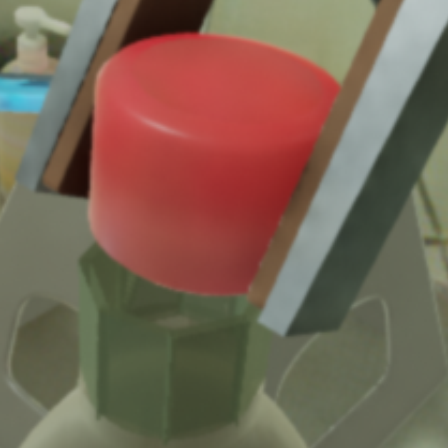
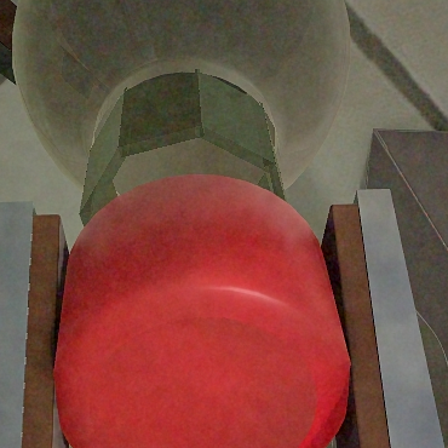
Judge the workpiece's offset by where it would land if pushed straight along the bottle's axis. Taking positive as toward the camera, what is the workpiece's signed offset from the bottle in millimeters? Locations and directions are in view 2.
-6 mm
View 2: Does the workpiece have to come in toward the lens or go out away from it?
in
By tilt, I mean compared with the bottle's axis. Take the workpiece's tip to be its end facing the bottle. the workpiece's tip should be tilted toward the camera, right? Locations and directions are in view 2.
no
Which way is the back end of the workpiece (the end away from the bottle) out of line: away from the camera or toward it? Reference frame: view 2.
Away from the camera
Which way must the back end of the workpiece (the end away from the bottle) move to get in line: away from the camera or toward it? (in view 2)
Toward it
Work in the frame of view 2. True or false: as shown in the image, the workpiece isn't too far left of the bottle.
True
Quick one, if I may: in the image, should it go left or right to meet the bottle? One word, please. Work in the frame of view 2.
left
